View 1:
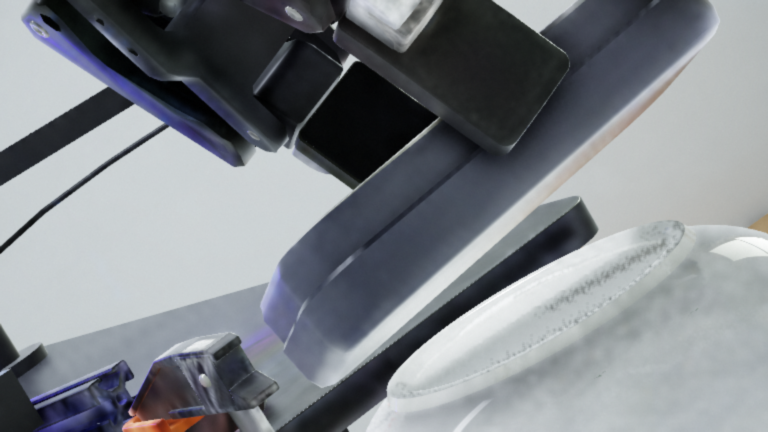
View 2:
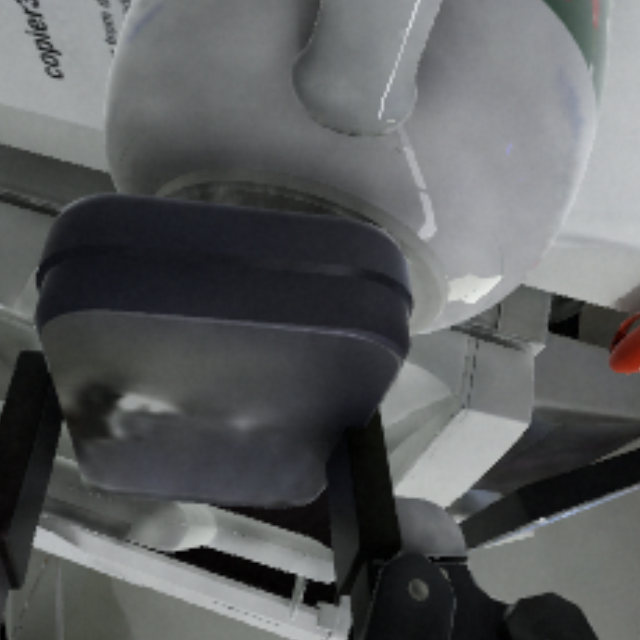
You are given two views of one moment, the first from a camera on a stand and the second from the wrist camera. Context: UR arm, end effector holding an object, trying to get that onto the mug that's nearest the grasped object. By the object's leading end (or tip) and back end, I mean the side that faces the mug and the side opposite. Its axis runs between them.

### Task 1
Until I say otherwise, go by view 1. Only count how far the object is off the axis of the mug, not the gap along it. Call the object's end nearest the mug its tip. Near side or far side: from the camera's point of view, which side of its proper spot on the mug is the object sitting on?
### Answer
Near side
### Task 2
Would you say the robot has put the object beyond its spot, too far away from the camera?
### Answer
No
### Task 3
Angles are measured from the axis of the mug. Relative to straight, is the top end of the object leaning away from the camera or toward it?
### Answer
It leans 12.3 degrees away from the camera.
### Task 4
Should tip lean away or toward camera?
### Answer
away
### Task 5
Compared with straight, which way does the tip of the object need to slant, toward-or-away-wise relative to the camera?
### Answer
Away from the camera
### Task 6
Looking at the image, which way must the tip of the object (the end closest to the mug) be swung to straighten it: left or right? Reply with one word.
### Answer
left
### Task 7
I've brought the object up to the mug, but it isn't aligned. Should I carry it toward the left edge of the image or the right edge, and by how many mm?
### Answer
The left edge, 7 mm
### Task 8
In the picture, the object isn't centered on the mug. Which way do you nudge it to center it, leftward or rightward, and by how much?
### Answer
Leftward, 7 mm
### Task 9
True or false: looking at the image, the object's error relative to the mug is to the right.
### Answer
True
